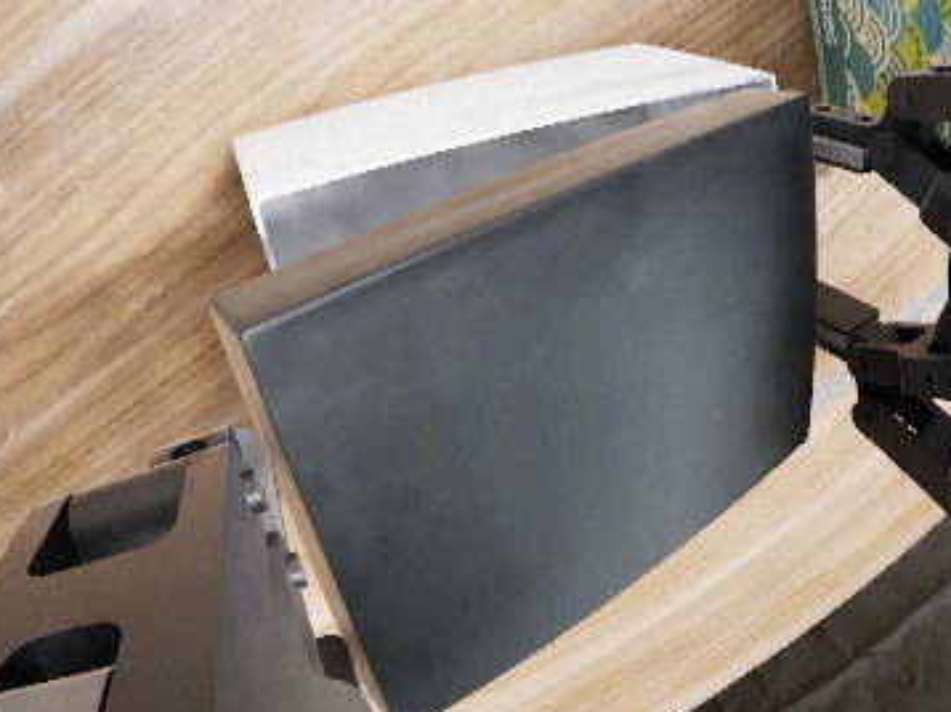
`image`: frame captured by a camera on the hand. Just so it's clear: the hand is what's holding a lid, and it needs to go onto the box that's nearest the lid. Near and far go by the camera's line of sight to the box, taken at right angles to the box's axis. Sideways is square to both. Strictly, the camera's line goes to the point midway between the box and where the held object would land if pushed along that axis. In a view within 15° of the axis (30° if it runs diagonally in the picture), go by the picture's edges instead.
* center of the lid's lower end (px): (579, 377)
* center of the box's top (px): (569, 304)
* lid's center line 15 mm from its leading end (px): (620, 397)
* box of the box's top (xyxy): [246, 72, 775, 525]
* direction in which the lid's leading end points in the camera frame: [-0.39, -0.31, 0.87]
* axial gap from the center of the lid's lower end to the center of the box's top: 29.9 mm
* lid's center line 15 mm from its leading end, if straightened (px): (607, 408)
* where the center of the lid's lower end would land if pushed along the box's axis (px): (534, 325)
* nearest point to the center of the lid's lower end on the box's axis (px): (620, 352)

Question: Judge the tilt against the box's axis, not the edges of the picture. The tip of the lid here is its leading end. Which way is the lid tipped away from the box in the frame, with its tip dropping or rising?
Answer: dropping

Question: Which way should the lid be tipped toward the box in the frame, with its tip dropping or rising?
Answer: rising

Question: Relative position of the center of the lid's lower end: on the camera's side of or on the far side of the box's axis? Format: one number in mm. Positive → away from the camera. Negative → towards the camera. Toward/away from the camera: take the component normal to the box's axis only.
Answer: -3.7

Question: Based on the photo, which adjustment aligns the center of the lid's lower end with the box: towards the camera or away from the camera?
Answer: away

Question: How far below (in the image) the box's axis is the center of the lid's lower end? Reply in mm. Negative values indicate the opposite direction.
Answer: 11.8

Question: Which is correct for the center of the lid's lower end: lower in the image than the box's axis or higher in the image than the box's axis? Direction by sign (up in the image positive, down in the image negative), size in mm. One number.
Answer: -11.8

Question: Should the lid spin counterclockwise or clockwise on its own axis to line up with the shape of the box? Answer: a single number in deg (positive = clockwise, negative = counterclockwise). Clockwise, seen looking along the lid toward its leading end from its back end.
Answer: 1

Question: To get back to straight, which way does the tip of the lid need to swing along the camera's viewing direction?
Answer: Away from the camera
